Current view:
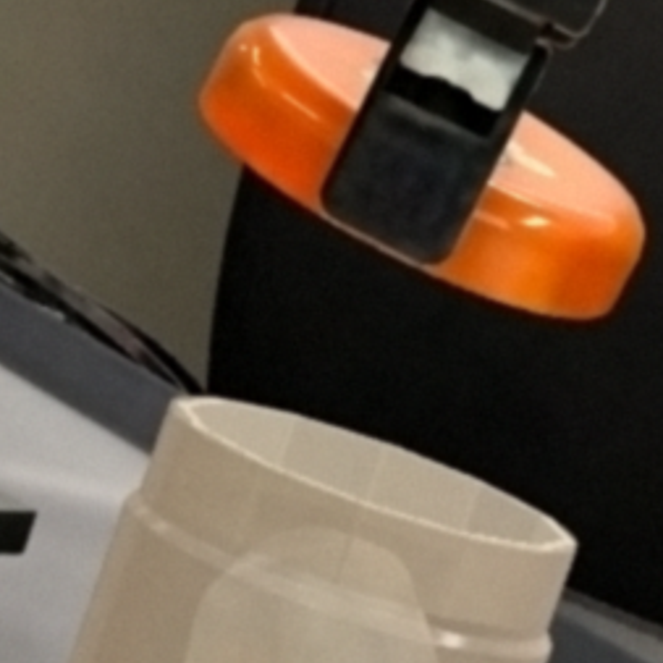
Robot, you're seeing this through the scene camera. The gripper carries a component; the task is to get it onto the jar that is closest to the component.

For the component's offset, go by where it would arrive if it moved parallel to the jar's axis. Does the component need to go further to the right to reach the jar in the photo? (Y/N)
Y

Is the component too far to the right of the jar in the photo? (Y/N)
N

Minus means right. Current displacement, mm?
9.6 mm

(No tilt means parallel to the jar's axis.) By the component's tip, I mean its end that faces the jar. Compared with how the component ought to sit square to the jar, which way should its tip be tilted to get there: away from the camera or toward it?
Toward it

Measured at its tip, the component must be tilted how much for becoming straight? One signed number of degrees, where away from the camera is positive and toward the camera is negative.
-7.5°

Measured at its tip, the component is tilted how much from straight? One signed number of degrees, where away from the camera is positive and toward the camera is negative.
+7.5°

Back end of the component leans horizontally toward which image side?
Right

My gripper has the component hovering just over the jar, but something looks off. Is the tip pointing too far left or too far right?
Too far left.

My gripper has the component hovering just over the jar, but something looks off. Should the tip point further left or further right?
Further right.
